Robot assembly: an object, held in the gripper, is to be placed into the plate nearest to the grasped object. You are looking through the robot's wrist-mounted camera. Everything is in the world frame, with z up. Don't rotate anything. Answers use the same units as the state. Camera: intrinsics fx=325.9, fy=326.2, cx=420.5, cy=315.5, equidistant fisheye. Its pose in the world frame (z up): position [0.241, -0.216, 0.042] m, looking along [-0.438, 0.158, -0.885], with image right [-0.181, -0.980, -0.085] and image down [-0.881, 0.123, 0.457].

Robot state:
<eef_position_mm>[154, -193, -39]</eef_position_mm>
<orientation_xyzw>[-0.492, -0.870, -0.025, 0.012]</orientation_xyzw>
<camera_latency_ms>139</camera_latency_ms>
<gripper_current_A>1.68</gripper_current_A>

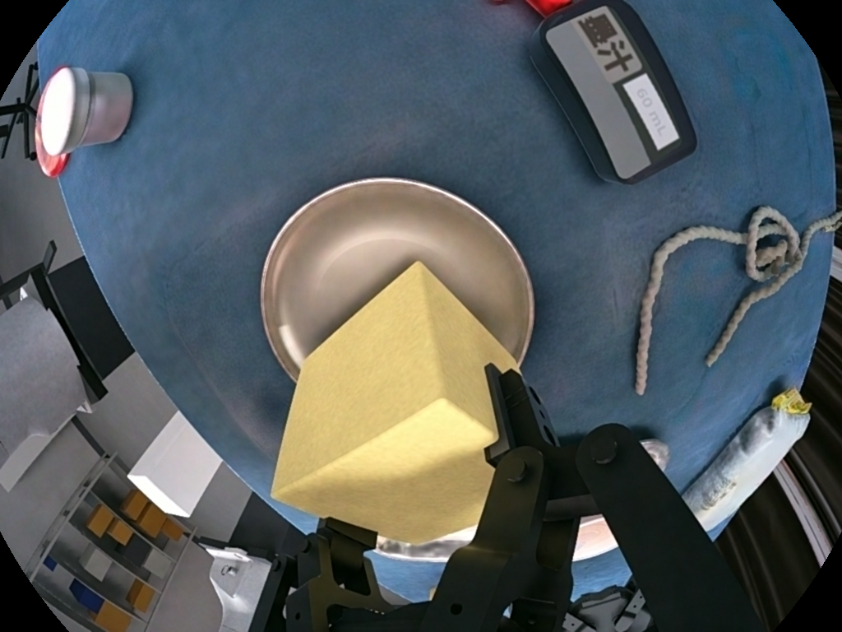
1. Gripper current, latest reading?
1.68 A

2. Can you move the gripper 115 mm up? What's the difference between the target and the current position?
[0, 0, 115]

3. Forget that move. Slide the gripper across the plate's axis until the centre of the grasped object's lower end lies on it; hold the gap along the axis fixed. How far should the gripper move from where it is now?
[11, 10, 0]
